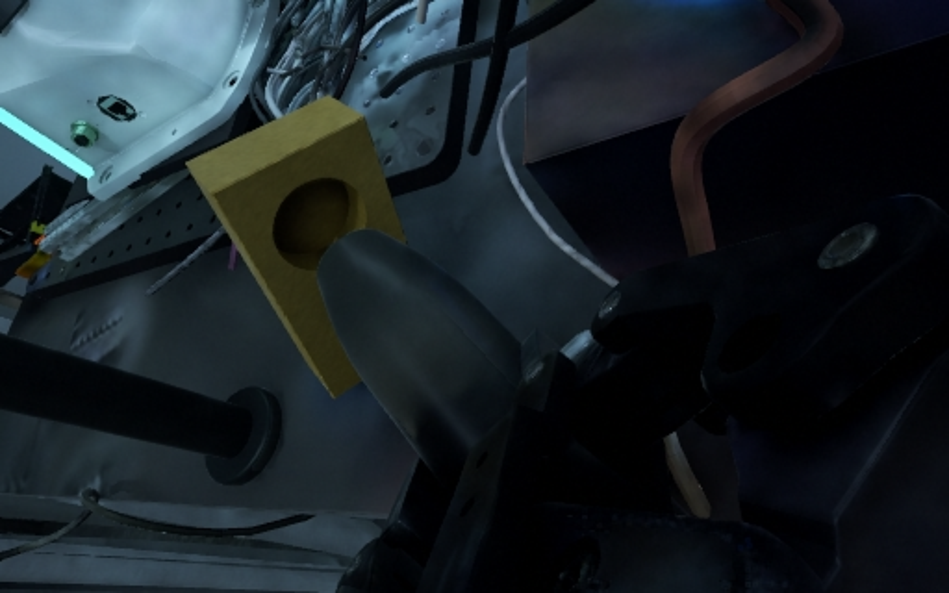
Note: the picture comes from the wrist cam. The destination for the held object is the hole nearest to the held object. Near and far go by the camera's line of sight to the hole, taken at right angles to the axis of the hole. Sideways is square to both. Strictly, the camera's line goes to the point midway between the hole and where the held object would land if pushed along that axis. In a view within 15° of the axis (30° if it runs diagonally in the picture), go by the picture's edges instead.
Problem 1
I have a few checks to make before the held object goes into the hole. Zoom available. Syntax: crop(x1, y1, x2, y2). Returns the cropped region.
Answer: crop(60, 10, 500, 450)
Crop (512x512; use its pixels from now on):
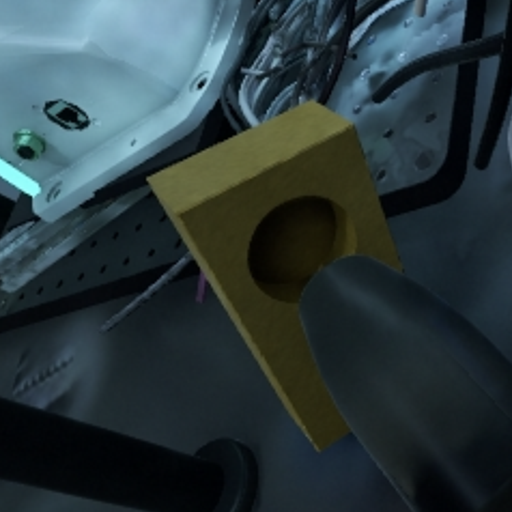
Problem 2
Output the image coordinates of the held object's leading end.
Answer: (338, 289)
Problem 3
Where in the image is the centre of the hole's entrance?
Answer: (304, 251)
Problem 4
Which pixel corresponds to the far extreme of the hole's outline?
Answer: (338, 283)
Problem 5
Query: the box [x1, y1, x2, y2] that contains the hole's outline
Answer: [247, 195, 356, 302]
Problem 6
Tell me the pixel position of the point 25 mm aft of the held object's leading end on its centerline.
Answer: (392, 351)
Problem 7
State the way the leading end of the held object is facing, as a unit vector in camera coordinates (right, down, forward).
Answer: [-0.63, -0.65, 0.44]
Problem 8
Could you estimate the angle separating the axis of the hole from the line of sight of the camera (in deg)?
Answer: 34
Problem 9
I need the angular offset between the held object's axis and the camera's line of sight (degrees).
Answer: 53
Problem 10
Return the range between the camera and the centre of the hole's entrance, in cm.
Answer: 21.4 cm
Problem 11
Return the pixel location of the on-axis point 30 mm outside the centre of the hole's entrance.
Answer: (351, 293)
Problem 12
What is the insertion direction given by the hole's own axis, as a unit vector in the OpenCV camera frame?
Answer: [-0.60, -0.48, 0.64]
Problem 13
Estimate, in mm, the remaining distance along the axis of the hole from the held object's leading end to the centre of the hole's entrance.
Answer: 35 mm
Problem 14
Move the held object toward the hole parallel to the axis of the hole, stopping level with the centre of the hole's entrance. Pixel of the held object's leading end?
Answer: (284, 239)
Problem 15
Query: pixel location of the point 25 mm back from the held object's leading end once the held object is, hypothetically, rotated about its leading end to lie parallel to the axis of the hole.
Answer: (386, 334)
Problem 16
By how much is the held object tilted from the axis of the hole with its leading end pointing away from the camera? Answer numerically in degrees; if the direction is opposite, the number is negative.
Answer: -15
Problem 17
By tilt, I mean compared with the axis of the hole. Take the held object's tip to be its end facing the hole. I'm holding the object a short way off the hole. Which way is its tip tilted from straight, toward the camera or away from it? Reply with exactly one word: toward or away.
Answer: toward
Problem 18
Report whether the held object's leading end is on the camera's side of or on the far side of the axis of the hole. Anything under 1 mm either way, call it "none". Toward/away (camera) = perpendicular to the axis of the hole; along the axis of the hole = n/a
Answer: camera's side
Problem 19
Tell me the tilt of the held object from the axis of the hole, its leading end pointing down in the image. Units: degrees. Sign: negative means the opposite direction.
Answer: -5
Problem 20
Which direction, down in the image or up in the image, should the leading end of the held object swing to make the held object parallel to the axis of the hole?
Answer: down
